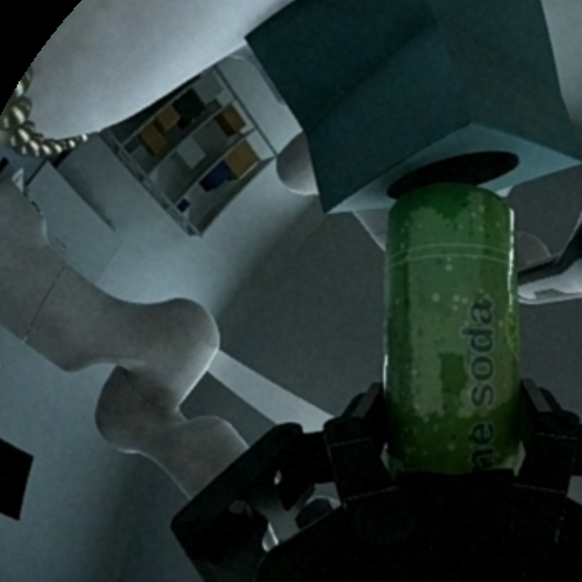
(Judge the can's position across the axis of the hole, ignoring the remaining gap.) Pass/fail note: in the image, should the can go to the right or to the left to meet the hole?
To the right
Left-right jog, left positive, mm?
-5.2 mm
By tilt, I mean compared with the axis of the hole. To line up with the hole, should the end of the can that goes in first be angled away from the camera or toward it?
toward
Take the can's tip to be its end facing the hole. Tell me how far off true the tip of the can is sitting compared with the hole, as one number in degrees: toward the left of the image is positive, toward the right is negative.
-13°
